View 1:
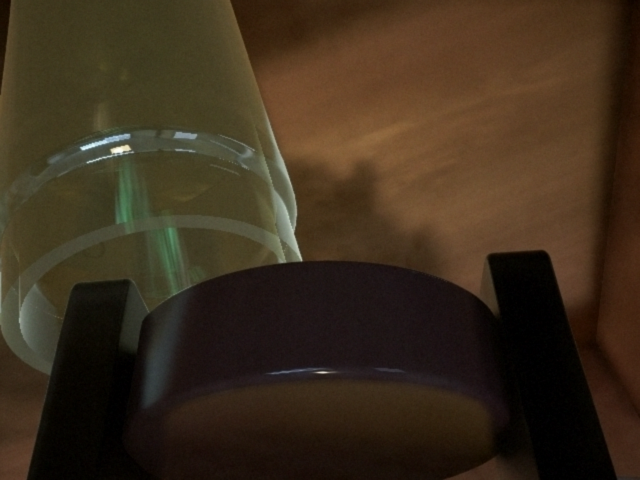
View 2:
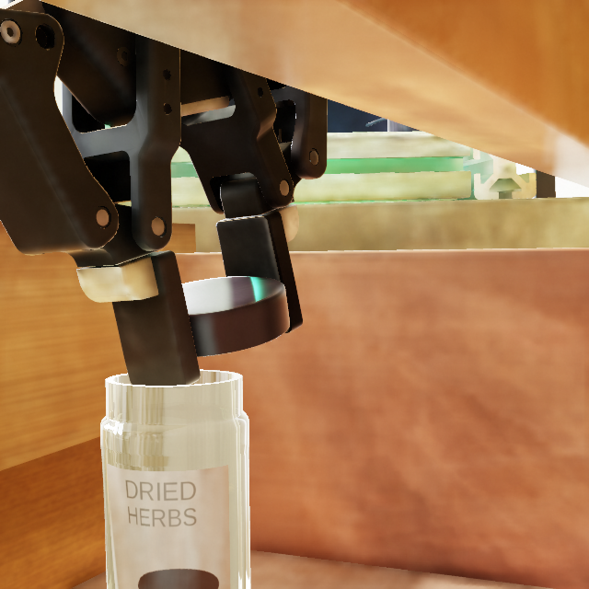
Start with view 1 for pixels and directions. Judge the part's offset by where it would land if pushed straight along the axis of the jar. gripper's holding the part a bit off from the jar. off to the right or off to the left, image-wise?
to the right
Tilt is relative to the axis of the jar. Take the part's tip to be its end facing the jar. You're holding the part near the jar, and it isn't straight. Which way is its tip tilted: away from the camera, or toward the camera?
toward
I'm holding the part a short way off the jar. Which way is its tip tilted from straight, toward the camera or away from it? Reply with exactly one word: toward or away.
toward
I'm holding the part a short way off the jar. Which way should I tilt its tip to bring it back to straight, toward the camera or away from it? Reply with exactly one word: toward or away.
away
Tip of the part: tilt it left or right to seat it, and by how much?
Left by 12°
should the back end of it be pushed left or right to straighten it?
right
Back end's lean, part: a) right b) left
b
